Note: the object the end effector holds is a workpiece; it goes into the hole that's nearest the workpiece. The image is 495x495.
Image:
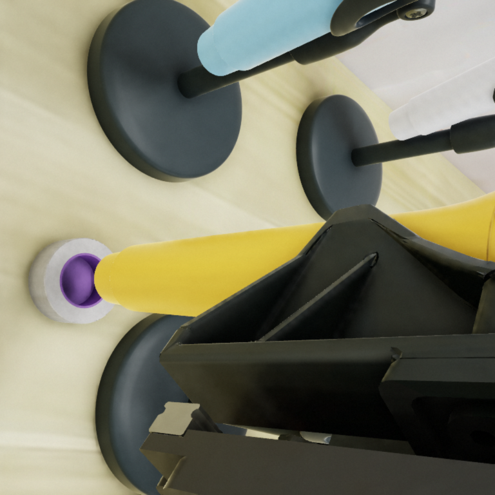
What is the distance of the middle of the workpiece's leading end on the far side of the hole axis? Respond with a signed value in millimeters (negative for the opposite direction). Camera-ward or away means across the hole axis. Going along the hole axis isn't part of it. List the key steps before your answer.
Leading end at (116, 278), hole at (85, 280)
Gap along the axis ≈ 32.9 mm
Pushed straight in, it lands at (80, 279)
Its miss has a component of 4.7 px closer to the camera
Scale that way ≈ 1.73 px/mm
Offset = 4.7 / 1.73 = 2.7 mm
Answer: -2.7
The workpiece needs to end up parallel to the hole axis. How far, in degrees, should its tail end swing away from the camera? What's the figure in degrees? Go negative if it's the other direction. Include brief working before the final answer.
Leading end at (116, 278)
50 mm back along its center line: (181, 277)
If it were straight, that would be at (183, 276)
The difference has a component of 1.6 px closer to the camera
At about 1.86 px/mm, that's 1.6 / 1.86 = 0.9 mm
Its tail end leans asin(0.9 / 50) = 1° that way, so its leading end points farther from the camera
Answer: 1
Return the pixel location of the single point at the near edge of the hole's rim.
(61, 281)
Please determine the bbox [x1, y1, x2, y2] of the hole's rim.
[61, 255, 107, 306]
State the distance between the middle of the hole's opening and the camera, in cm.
30.4 cm
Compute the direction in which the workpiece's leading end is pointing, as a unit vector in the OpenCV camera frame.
[-0.71, 0.05, 0.70]
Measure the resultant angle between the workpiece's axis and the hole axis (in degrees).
1 degree
